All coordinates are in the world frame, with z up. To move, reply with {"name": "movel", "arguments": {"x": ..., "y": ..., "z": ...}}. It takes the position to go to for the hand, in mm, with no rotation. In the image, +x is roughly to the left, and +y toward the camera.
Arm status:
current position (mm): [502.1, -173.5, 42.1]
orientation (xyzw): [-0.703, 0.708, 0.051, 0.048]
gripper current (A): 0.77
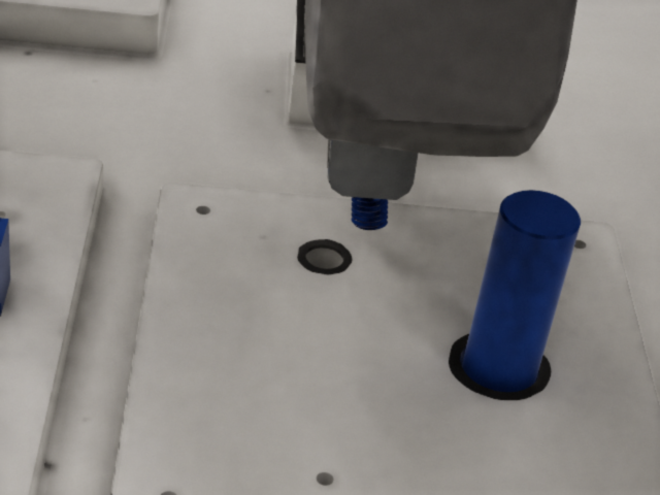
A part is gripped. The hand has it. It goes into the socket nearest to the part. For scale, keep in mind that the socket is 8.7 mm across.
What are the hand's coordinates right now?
[502.1, -173.5, 42.1]
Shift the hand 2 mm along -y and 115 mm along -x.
{"name": "movel", "arguments": {"x": 387.1, "y": -175.5, "z": 42.1}}
